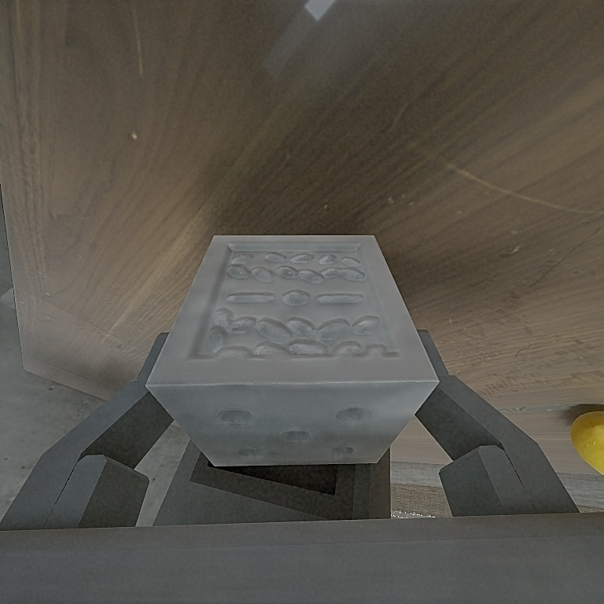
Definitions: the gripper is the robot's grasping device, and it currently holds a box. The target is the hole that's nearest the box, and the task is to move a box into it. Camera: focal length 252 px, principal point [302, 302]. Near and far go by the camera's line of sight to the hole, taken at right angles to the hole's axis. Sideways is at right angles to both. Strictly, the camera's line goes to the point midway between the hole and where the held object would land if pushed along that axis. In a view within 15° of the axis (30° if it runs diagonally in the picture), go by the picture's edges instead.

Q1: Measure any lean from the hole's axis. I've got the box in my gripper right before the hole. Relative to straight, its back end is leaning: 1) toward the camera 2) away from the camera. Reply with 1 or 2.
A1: 1

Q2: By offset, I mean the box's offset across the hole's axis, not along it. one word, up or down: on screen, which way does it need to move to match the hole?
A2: down

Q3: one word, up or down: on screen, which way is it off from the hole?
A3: up

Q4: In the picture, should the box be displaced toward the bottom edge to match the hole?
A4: Yes

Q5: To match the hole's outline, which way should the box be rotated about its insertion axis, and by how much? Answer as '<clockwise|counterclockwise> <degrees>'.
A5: clockwise 14

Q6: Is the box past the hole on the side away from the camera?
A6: No

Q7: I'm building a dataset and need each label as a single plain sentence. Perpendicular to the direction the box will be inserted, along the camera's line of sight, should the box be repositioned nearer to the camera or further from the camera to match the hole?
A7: It should be repositioned further from the camera.

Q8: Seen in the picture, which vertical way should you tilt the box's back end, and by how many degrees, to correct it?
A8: Down, 18°
